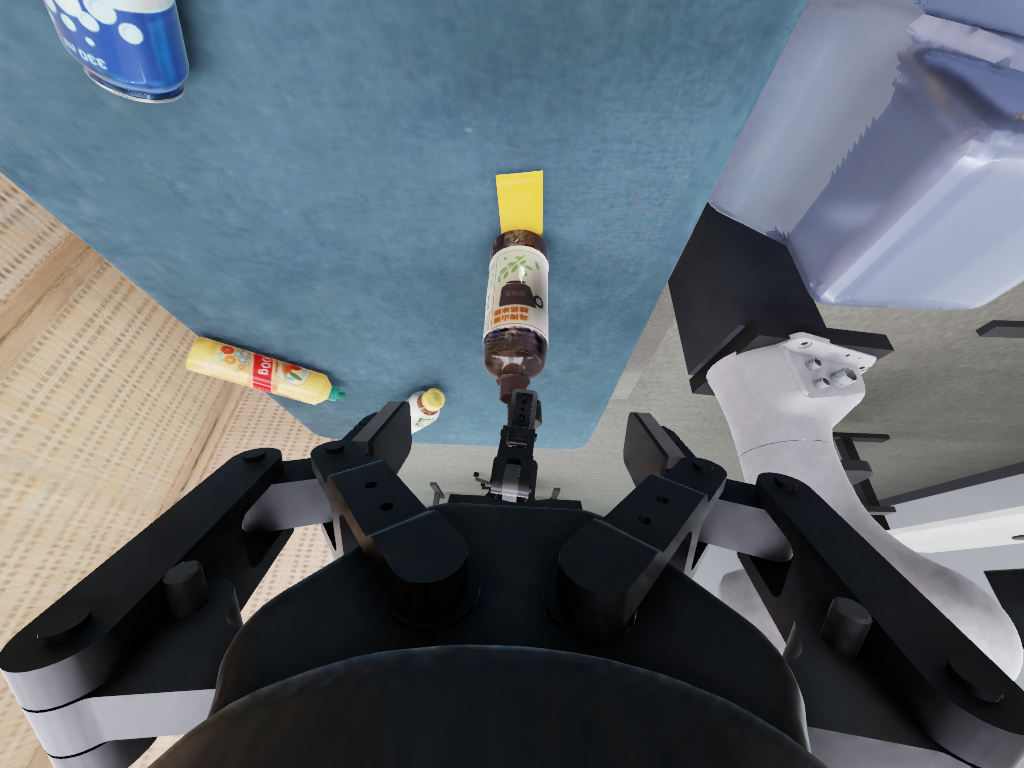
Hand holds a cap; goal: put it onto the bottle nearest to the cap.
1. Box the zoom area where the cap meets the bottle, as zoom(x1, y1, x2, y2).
zoom(480, 350, 580, 450)
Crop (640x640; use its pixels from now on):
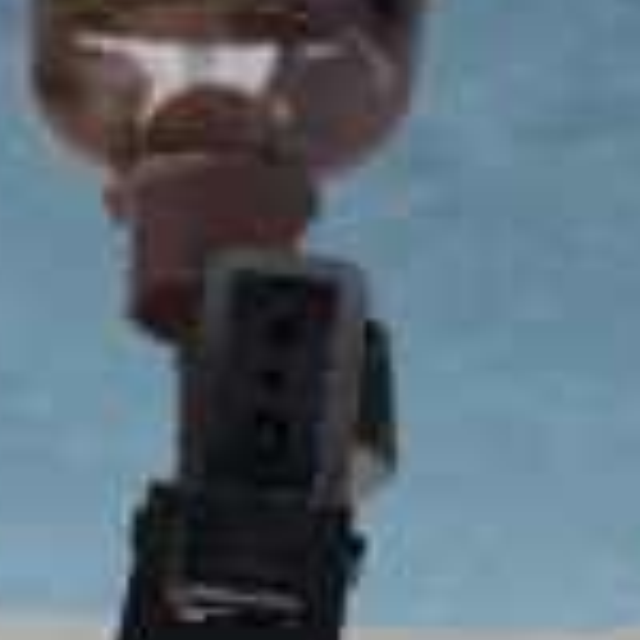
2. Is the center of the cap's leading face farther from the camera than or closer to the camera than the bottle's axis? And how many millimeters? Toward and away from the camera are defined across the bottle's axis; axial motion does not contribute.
farther, 0.9 mm
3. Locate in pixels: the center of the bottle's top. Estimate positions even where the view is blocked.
[207, 313]
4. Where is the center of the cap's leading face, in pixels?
[281, 350]
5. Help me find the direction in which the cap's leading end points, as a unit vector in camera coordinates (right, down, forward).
[-0.03, -0.86, 0.50]
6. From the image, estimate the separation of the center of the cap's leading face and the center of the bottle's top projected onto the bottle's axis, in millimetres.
4.8 mm
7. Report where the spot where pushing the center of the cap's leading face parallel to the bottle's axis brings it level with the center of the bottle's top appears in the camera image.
[282, 319]
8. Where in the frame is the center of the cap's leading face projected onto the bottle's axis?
[205, 344]
